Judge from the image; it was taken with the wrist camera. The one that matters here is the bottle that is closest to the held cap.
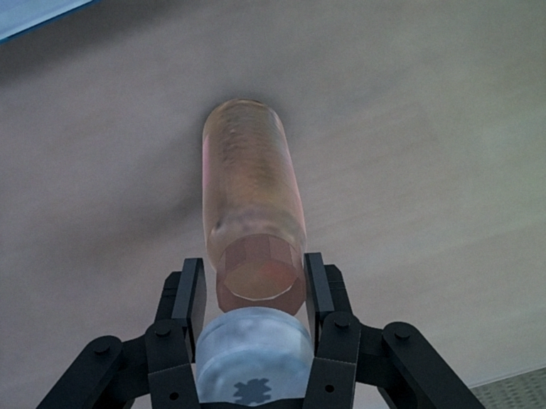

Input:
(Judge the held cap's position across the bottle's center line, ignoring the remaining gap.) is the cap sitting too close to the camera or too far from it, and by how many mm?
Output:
too far from the camera, 7 mm

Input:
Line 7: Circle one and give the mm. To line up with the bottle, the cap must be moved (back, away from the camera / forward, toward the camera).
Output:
Forward, toward the camera, 7 mm

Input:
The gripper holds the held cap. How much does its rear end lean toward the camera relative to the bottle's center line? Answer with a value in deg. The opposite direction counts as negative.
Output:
0

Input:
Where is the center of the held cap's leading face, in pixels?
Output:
[254, 349]

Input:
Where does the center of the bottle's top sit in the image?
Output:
[261, 294]

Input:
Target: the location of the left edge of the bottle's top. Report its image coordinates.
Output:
[215, 297]

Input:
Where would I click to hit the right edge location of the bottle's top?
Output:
[307, 291]

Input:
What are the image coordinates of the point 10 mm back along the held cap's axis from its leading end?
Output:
[255, 372]

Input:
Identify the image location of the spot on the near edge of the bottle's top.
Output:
[260, 257]

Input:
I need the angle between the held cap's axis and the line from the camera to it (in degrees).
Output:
48°

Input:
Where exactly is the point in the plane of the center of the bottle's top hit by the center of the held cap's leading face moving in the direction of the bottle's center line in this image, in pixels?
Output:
[252, 309]

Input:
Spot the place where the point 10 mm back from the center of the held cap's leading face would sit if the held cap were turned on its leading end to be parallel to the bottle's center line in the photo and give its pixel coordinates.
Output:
[255, 372]

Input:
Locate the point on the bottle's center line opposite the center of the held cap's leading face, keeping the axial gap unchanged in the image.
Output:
[264, 334]
